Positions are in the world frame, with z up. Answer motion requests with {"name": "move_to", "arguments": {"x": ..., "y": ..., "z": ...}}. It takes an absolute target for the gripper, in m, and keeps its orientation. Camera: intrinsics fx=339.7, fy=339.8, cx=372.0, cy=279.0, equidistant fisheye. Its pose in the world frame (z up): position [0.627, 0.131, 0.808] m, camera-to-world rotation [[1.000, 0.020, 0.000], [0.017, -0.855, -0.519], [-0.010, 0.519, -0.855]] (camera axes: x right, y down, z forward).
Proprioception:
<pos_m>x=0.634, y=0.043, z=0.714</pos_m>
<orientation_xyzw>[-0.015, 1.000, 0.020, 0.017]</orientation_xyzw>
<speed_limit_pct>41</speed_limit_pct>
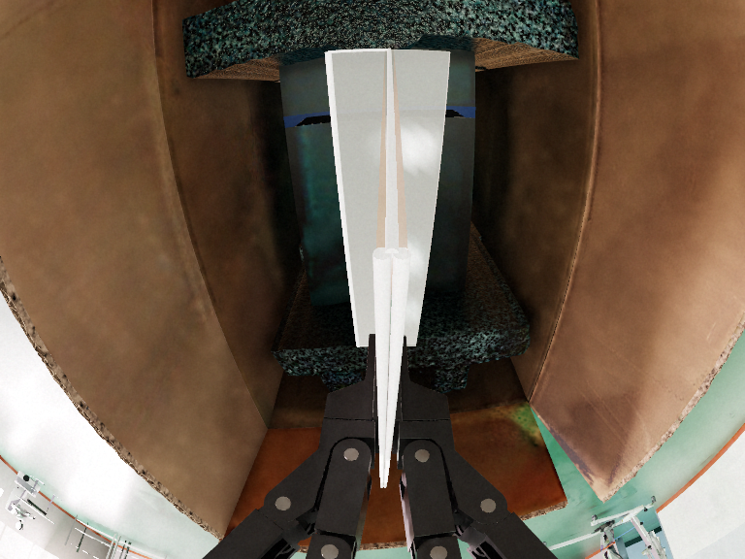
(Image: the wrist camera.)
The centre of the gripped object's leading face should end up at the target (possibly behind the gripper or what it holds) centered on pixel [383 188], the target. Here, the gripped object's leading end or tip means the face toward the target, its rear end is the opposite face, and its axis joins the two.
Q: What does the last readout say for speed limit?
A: 41%
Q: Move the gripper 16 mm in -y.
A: {"name": "move_to", "arguments": {"x": 0.634, "y": 0.027, "z": 0.714}}
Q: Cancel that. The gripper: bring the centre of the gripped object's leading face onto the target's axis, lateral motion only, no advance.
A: {"name": "move_to", "arguments": {"x": 0.634, "y": 0.043, "z": 0.714}}
